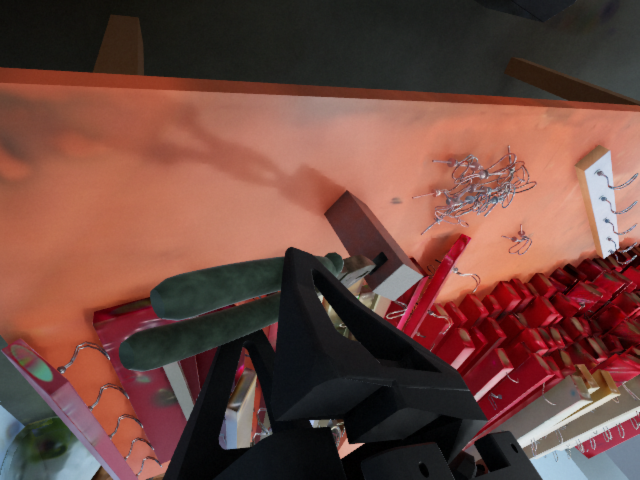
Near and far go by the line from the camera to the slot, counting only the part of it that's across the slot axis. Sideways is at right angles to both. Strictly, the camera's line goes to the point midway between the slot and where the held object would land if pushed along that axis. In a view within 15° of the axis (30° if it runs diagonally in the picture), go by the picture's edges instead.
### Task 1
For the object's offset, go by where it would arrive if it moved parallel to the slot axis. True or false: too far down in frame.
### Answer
True
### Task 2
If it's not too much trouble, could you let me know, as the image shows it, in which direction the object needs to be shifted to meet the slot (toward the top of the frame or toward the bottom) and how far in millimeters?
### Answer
Toward the top of the frame, 4.2 mm
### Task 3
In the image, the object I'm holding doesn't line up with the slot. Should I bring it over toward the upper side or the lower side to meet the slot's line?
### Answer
upper
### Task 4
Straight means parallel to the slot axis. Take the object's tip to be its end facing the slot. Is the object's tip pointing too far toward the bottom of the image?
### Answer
No
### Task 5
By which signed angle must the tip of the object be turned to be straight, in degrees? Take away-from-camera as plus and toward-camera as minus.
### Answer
-17°
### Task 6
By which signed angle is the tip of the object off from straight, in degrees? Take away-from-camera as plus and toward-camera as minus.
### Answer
+17°
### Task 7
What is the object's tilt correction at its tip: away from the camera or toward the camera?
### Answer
The tip needs 17° toward the camera.
